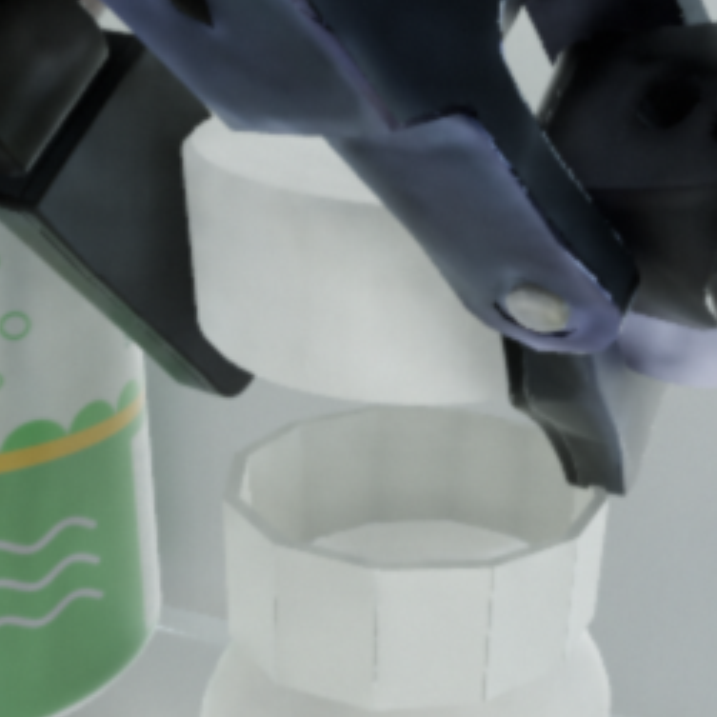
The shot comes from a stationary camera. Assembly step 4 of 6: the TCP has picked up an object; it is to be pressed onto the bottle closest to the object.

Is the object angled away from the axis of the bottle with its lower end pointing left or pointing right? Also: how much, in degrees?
3° right

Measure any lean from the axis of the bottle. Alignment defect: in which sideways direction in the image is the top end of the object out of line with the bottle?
Left

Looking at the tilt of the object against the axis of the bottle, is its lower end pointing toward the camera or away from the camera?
Away

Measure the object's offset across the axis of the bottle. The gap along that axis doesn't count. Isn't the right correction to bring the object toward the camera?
Yes

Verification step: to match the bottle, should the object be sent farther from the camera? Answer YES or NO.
NO

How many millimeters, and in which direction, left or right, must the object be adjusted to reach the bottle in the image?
1.4 mm, right
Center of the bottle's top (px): [424, 474]
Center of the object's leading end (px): [419, 314]
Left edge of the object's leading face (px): [202, 305]
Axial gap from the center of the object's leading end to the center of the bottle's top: 12.6 mm
